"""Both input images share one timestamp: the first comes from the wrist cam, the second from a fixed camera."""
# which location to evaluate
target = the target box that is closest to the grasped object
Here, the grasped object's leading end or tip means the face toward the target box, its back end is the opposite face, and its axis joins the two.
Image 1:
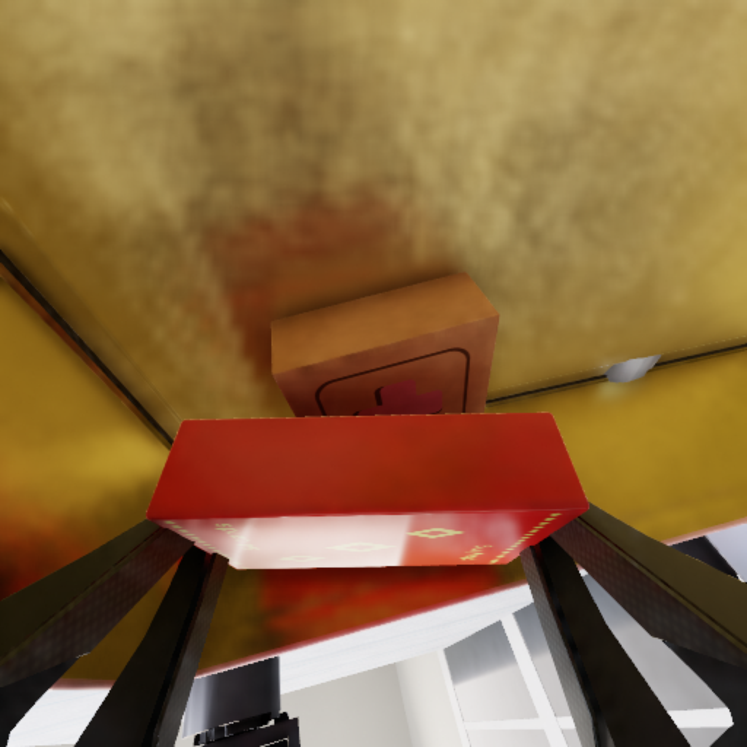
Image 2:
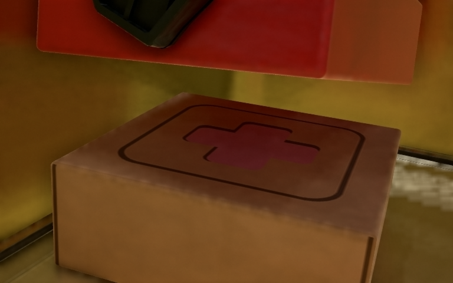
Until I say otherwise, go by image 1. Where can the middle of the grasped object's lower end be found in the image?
(369, 463)
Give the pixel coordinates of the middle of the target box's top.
(399, 413)
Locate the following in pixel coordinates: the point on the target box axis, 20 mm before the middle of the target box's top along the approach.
(418, 471)
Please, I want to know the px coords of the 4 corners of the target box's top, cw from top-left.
(269, 374), (502, 312), (482, 437), (329, 481)
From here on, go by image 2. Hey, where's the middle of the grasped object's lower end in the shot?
(262, 71)
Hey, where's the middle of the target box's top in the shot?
(251, 141)
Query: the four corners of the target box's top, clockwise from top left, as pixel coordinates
(46, 160), (181, 88), (403, 127), (379, 239)
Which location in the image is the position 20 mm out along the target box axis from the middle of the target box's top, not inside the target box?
(260, 49)
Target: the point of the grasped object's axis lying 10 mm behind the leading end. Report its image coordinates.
(266, 26)
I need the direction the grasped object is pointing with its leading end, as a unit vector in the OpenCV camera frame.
[-0.09, 0.99, 0.13]
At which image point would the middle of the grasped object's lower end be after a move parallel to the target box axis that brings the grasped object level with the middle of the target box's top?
(256, 123)
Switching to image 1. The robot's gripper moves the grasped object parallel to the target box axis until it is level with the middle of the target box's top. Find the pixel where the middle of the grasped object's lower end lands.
(361, 428)
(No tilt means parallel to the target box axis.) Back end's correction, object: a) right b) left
a
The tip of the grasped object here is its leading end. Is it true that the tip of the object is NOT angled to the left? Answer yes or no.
yes
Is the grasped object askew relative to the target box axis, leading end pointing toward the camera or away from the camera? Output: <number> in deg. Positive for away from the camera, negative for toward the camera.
-3
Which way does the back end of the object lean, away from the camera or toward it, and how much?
Away from the camera, 3 degrees.
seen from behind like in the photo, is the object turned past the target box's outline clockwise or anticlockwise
clockwise
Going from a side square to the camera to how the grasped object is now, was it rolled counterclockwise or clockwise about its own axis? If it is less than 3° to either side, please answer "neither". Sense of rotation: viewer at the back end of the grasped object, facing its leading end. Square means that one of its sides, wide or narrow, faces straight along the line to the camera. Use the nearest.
neither
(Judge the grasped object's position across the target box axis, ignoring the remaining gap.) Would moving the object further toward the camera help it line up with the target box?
Yes
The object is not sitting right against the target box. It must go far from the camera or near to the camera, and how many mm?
Near to the camera, by 2 mm.
